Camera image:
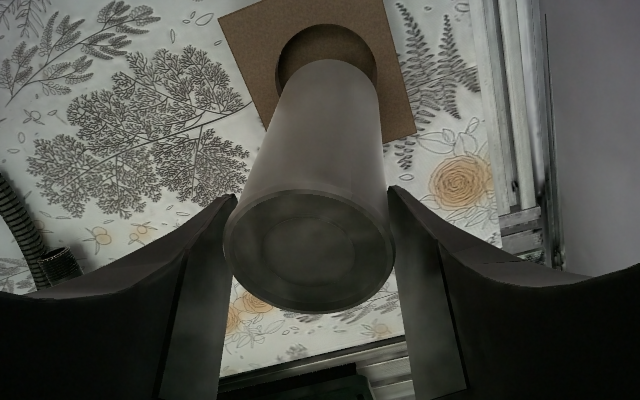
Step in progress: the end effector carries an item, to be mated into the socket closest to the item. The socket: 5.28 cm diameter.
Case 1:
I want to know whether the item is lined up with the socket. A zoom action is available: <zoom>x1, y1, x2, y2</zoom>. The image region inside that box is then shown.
<zoom>160, 0, 520, 360</zoom>
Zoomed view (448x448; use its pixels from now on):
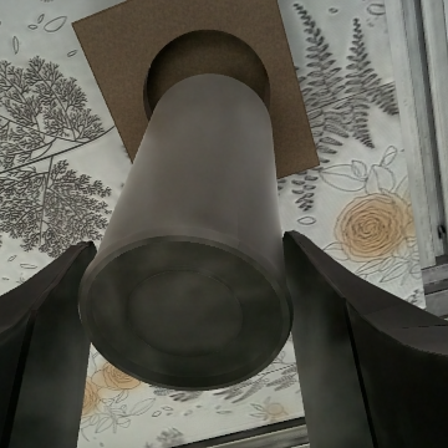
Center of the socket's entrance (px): [206, 98]
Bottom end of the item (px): [210, 133]
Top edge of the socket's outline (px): [207, 29]
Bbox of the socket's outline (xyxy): [143, 30, 270, 159]
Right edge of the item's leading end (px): [271, 135]
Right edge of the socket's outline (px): [270, 98]
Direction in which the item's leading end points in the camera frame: [0.08, -0.58, 0.81]
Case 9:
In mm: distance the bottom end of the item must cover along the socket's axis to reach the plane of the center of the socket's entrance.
Hard to tell from nearly end-on: roughly 0 to 14 mm. A look from the side would help.
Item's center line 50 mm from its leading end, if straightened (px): [215, 173]
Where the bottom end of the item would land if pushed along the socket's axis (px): [210, 128]
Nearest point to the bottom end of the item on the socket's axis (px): [207, 101]
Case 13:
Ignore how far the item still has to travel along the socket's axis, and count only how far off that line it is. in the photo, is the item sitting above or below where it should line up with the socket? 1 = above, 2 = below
2
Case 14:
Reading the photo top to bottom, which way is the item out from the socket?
Toward the bottom
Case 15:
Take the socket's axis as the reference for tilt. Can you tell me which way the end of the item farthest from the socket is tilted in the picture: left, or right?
Left
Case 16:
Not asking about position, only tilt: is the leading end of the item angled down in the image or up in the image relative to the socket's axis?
Up
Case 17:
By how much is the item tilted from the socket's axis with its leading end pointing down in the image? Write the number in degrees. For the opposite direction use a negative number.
-8
